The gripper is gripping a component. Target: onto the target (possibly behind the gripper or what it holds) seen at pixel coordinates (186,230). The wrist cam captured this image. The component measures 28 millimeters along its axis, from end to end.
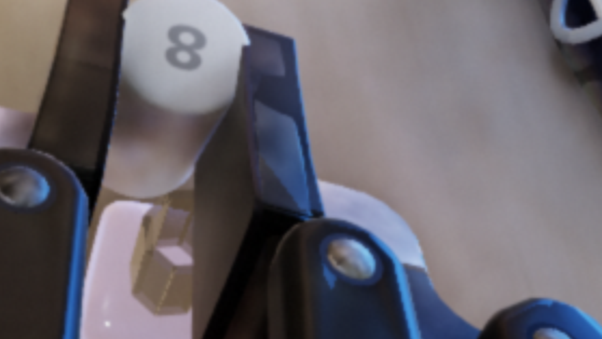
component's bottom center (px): (139,138)
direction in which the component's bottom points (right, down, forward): [-0.29, 0.52, 0.81]
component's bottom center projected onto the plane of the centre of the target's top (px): (133,166)
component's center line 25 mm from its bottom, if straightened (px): (157,56)
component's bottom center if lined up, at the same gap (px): (196,206)
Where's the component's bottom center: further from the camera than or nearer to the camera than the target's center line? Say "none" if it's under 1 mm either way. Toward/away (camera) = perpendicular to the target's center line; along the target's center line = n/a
further
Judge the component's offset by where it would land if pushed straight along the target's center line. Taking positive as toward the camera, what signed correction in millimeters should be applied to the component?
+7 mm
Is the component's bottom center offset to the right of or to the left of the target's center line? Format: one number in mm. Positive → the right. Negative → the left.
-10
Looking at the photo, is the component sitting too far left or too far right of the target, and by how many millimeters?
Too far left, 10 mm
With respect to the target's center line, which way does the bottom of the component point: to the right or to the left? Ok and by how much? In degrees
left, 6.2°
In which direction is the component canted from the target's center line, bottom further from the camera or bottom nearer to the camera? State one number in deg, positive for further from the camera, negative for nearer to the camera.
-2.2
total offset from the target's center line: 13 mm
